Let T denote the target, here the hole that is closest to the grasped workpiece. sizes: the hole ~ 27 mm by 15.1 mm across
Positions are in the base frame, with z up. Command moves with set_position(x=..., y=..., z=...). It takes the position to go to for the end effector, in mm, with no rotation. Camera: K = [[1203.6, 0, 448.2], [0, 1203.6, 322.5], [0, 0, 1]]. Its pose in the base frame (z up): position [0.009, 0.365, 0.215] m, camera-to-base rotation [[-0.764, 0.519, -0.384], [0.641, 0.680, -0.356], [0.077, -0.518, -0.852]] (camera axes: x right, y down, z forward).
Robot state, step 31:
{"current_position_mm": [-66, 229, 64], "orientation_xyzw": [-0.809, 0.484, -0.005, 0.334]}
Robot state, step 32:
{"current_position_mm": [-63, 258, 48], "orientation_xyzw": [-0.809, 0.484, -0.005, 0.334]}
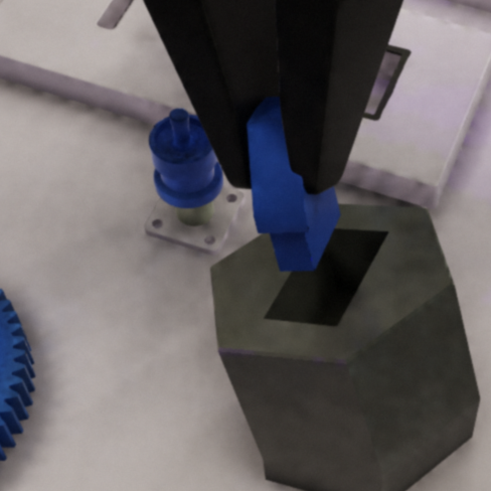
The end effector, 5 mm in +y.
set_position(x=-63, y=263, z=48)
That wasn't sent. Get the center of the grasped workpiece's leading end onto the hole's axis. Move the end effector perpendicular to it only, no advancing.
set_position(x=-64, y=257, z=48)
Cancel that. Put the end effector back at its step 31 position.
set_position(x=-66, y=229, z=64)
